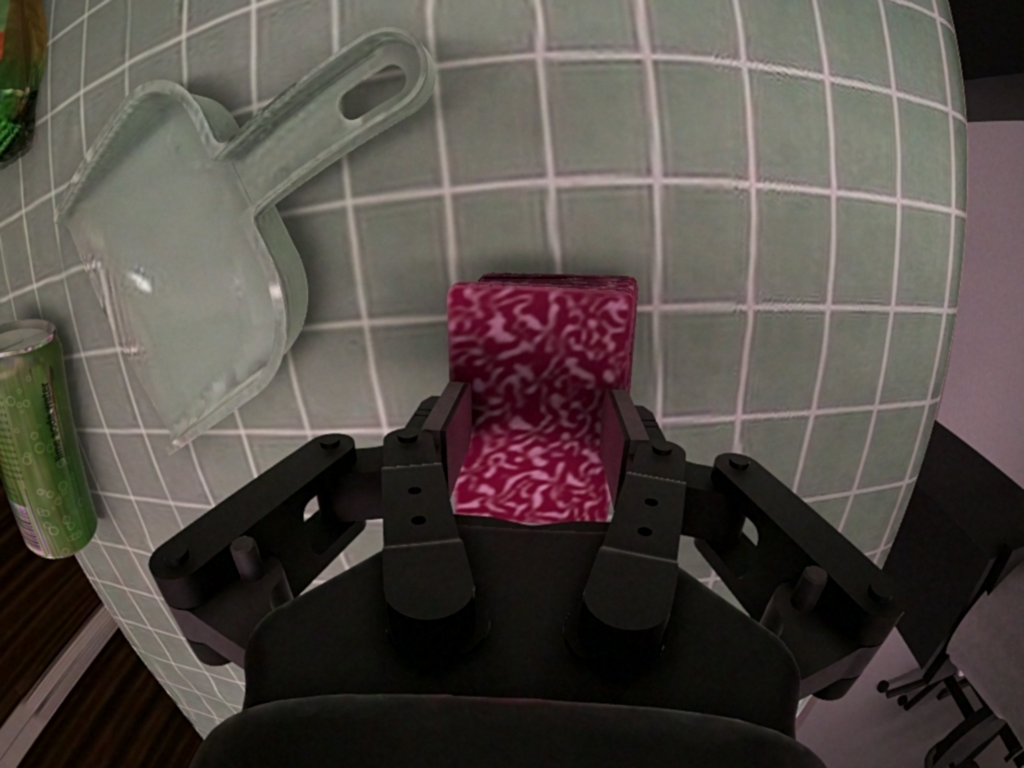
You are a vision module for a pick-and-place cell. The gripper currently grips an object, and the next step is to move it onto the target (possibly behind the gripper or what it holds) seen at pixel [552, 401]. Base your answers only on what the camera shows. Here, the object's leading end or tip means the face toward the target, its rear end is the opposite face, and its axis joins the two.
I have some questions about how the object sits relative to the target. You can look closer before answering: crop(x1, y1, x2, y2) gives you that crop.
crop(250, 110, 740, 600)
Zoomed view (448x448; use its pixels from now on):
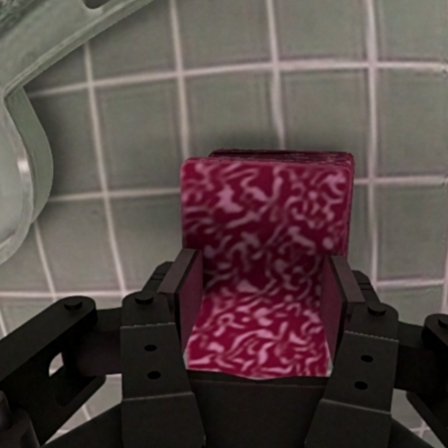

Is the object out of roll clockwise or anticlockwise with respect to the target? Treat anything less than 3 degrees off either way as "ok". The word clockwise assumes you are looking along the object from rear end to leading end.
ok

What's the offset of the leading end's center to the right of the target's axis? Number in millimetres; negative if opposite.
-5.5

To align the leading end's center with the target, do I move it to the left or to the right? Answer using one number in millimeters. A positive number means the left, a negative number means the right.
-5.5

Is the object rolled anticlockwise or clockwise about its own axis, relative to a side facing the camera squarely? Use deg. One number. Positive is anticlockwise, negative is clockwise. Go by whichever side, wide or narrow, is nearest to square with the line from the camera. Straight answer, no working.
-1

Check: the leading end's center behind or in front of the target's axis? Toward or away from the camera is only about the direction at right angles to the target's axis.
in front

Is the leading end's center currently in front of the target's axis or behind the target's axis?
in front

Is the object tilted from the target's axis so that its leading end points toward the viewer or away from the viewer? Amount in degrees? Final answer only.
toward, 1 degree

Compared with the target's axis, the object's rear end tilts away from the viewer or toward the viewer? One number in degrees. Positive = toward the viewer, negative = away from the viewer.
-1

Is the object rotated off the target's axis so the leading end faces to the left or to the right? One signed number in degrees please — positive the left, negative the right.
-1

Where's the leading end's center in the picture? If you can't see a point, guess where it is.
(262, 279)

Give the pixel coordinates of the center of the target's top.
(276, 266)

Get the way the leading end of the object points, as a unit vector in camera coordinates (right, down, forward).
[0.06, -0.39, 0.92]

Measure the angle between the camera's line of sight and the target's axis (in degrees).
24 degrees

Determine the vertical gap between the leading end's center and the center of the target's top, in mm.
19.1 mm

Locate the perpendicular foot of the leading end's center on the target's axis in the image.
(277, 287)

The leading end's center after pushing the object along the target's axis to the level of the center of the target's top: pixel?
(262, 259)
